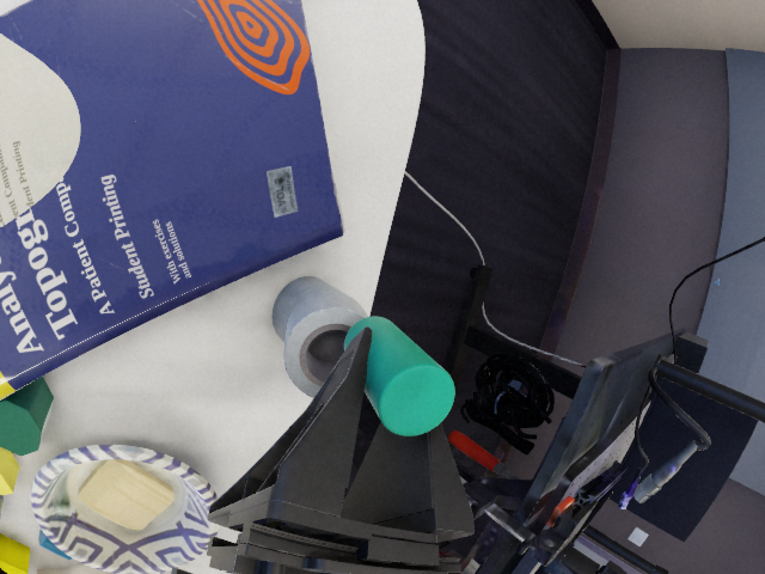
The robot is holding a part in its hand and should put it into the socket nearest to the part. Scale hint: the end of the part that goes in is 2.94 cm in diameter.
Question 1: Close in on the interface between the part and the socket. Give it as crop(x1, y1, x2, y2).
crop(240, 240, 480, 480)
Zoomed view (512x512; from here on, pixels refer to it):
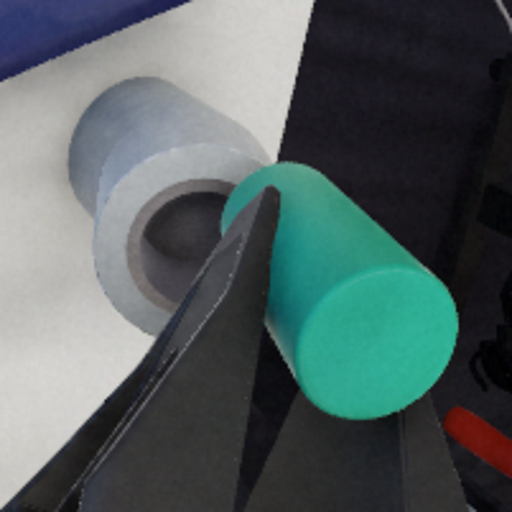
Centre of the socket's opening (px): [201, 250]
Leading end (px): [281, 221]
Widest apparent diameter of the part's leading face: 125 px
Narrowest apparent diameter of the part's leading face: 112 px
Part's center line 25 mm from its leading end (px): [314, 262]
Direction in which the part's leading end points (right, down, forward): [-0.30, -0.19, 0.94]
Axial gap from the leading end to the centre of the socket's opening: 0.0109 m
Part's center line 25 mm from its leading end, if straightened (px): [305, 263]
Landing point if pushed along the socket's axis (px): [272, 206]
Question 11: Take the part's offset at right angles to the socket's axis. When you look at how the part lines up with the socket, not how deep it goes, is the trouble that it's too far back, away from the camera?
No
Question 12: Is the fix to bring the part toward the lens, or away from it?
Away from the lens, 4.0 mm.
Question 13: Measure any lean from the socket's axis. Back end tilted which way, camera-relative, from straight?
Away from the camera.
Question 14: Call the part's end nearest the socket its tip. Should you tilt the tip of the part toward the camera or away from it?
away
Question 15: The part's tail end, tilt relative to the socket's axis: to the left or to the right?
Right
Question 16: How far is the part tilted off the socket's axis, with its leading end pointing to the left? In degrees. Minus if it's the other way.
+4
